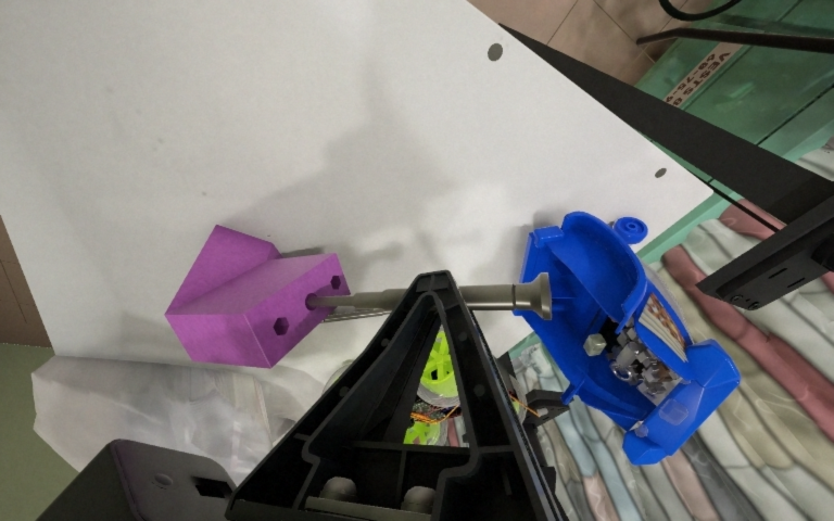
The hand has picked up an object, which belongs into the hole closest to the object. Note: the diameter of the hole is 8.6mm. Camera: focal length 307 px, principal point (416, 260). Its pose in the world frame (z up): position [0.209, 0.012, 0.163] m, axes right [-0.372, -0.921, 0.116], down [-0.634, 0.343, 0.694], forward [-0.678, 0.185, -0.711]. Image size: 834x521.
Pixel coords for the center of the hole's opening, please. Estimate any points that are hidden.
(311, 301)
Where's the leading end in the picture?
(306, 301)
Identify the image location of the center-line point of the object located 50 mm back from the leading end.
(400, 299)
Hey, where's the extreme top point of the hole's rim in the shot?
(311, 292)
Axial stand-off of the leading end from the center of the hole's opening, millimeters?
1.8 mm
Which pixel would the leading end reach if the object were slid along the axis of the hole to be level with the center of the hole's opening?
(304, 301)
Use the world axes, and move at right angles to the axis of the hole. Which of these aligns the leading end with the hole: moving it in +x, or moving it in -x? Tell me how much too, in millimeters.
-x, 4.1 mm
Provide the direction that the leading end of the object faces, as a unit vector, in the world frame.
[-0.01, 0.93, -0.36]
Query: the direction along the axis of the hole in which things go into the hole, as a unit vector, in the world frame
[0.00, 0.94, -0.35]
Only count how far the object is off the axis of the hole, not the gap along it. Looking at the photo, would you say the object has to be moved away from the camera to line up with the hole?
Yes
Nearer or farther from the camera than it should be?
nearer
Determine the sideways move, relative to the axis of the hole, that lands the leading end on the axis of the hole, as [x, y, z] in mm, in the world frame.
[-4.1, -0.9, -2.5]
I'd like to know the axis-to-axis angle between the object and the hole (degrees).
1°
